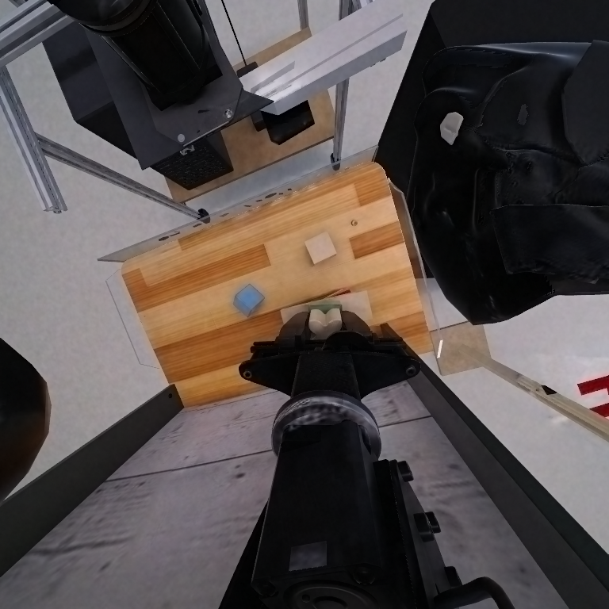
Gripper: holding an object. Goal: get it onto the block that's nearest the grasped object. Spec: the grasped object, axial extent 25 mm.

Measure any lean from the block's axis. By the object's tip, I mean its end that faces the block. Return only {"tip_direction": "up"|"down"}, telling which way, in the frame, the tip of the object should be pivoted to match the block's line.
{"tip_direction": "down"}

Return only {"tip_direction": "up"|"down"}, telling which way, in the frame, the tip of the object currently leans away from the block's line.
{"tip_direction": "up"}
